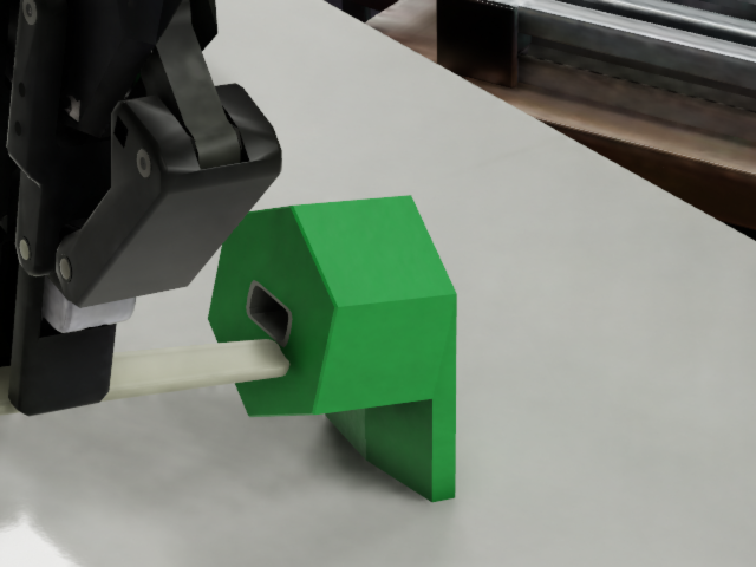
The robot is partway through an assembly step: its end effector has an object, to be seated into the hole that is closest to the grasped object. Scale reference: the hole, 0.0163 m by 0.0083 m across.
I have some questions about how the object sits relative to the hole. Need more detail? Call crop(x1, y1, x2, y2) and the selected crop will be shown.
crop(150, 250, 370, 470)
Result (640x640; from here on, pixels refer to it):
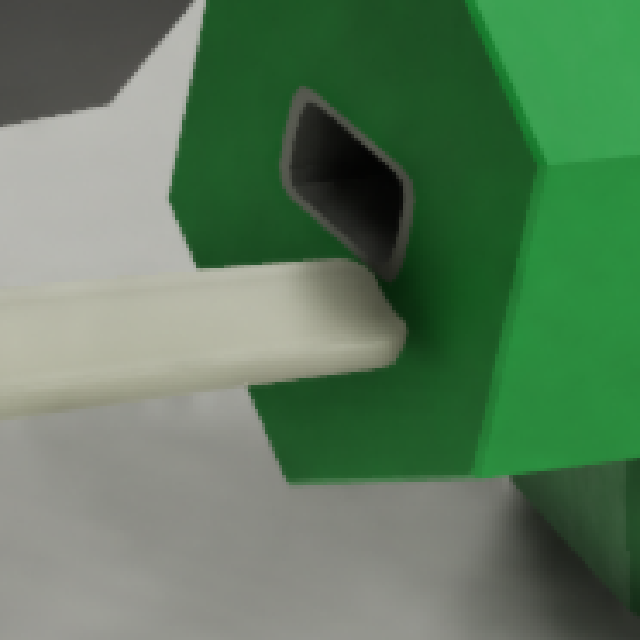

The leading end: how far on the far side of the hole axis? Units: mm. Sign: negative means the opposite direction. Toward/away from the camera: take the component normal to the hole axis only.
-4.6

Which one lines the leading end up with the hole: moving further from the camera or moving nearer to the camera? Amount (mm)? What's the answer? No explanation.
Further, 4.6 mm

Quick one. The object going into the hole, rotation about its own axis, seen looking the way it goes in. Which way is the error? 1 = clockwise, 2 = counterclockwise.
1

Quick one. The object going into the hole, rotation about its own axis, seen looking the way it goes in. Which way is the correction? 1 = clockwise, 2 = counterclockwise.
2

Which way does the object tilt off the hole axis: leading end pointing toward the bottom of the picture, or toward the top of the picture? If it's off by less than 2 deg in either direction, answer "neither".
neither

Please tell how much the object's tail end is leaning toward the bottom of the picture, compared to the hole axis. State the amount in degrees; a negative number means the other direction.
0

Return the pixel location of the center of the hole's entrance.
[346, 183]

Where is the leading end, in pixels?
[385, 310]

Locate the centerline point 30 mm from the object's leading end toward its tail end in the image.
[60, 346]

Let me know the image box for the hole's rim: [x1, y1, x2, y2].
[291, 103, 402, 264]

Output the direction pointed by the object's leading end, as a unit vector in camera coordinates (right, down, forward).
[0.83, -0.08, 0.55]

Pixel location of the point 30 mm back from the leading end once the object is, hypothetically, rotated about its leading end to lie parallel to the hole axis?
[66, 349]

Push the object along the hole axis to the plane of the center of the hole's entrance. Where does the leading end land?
[392, 309]
